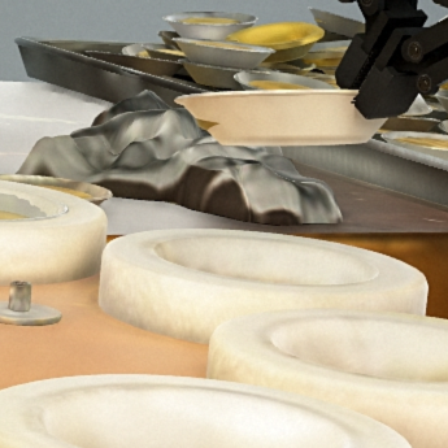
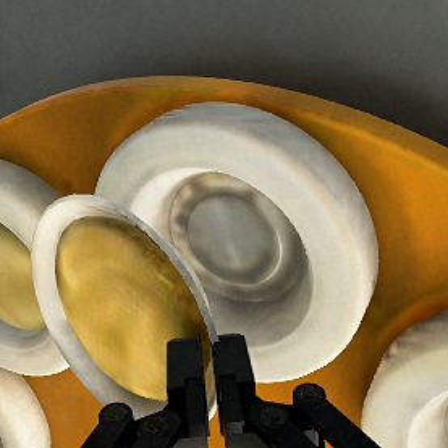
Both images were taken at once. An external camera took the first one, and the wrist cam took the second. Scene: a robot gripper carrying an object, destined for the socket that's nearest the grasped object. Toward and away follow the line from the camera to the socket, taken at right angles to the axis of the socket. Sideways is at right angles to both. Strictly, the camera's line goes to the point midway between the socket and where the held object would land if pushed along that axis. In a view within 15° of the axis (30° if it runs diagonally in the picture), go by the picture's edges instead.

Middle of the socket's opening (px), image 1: (266,261)
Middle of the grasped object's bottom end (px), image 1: (293,143)
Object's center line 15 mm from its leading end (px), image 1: (292,95)
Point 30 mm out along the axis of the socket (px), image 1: (276,168)
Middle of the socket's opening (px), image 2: (215,262)
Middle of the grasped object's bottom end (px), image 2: (150,296)
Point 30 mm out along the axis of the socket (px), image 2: (171,310)
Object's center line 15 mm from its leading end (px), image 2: (114,320)
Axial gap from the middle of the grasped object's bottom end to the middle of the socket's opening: 37.5 mm
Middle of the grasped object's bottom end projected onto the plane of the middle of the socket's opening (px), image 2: (208,238)
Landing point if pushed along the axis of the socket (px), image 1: (281,259)
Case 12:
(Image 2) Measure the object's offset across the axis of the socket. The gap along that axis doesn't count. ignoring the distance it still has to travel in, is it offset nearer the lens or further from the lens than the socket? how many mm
nearer the lens, 5.9 mm
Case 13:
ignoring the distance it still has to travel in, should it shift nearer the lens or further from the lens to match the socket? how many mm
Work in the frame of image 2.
further from the lens, 5.9 mm
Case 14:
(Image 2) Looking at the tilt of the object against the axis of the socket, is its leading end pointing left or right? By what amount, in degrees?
Right, 9.7°
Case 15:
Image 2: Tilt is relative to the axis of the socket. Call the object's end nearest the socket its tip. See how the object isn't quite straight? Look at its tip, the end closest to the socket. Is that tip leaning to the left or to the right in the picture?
Right
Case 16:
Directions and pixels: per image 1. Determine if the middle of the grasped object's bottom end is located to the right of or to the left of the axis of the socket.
Right
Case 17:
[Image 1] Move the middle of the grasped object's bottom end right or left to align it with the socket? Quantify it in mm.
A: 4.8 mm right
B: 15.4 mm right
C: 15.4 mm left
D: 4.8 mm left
D
